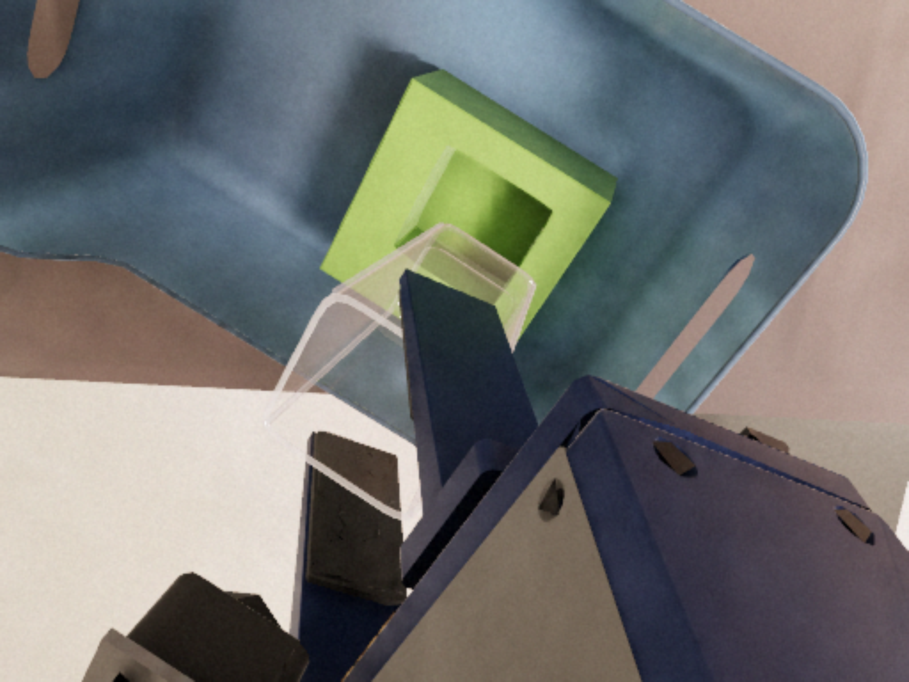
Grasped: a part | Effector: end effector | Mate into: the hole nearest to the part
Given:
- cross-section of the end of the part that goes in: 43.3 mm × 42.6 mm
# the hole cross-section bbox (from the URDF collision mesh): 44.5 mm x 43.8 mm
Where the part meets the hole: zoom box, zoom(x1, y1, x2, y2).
zoom(230, 30, 650, 450)
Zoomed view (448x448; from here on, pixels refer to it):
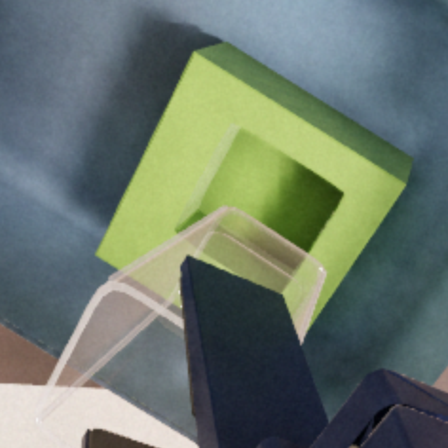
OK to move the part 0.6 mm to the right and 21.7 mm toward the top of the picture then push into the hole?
Yes. It's already straight, so go ahead.
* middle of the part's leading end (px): [248, 282]
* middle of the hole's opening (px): [255, 213]
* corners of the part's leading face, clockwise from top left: [226, 198], [332, 268], [269, 361], [169, 296]
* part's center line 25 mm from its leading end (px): [228, 308]
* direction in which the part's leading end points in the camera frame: [0.26, -0.38, 0.89]
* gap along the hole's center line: 7.4 mm
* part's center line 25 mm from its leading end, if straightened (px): [229, 310]
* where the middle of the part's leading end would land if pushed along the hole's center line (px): [253, 275]
